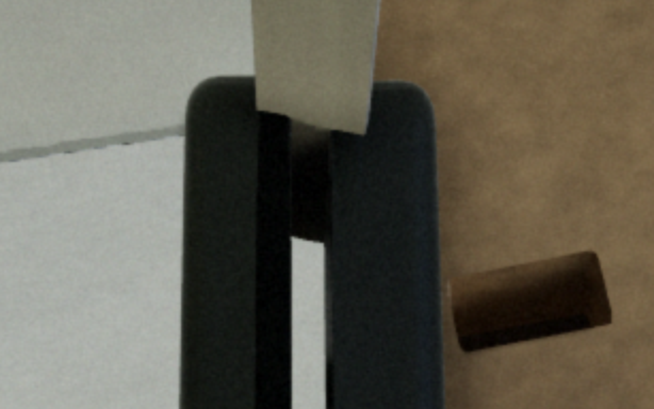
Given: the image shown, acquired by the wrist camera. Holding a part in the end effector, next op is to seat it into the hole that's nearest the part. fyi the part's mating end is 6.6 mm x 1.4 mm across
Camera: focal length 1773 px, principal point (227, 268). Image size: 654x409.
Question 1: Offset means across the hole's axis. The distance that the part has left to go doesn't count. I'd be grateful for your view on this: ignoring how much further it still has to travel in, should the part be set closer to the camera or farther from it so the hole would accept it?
closer
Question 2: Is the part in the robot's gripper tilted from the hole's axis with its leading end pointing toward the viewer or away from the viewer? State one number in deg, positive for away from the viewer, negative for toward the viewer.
1
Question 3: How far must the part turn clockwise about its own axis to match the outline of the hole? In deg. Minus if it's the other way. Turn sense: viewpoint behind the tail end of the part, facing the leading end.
-22
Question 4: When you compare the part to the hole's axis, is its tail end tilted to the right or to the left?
Right
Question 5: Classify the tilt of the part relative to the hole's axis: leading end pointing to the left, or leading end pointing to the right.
Left
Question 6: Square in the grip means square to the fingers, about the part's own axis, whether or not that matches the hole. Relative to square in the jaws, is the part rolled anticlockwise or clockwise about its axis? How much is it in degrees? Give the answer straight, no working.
Clockwise, 12°
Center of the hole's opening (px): (528, 301)
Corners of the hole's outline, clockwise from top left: (444, 279), (596, 249), (614, 323), (460, 353)
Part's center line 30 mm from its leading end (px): (314, 47)
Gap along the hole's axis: 0.0049 m
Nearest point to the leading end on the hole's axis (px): (529, 279)
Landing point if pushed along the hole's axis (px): (316, 255)
